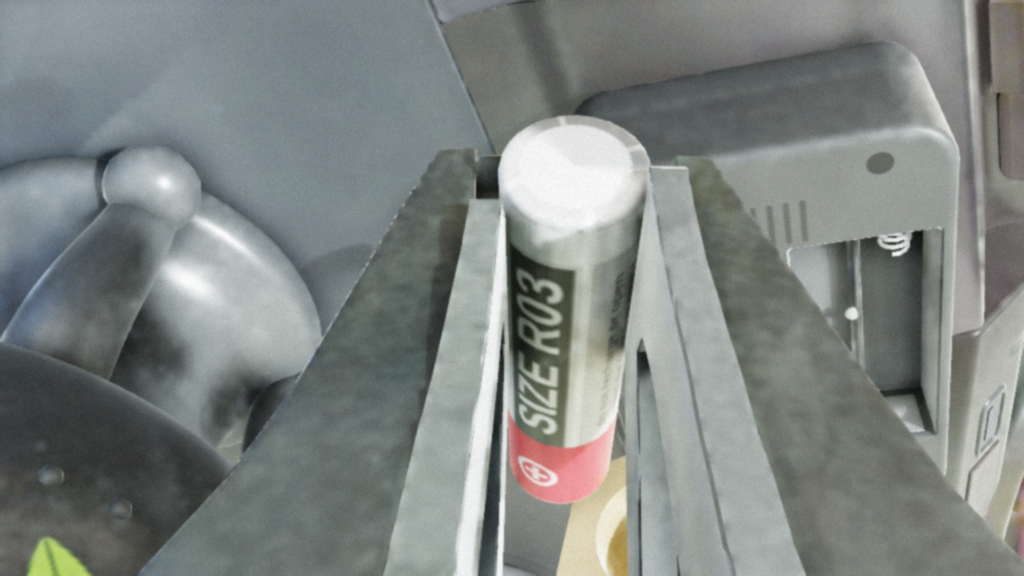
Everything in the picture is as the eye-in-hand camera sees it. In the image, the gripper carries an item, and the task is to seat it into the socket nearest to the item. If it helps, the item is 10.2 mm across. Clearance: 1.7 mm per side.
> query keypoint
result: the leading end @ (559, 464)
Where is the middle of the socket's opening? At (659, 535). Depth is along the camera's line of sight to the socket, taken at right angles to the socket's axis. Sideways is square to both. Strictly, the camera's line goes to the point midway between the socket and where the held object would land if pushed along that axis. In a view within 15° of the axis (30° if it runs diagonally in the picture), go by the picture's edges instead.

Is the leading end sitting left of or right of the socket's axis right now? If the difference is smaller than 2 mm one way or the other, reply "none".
Left
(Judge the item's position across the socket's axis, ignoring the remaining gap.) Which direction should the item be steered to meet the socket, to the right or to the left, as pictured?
It should be steered to the right.
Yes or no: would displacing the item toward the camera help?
Yes
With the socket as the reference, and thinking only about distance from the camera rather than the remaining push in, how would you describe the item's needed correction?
Closer to the camera
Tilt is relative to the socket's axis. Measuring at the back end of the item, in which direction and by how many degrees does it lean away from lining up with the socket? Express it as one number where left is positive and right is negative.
-14°
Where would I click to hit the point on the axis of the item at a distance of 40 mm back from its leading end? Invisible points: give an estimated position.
(572, 209)
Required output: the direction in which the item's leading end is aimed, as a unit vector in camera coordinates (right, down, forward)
[0.02, 0.59, 0.81]
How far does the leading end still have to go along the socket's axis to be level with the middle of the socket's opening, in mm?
9 mm
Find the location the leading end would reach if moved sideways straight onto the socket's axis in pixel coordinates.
(645, 503)
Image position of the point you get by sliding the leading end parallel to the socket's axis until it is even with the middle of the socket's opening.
(578, 497)
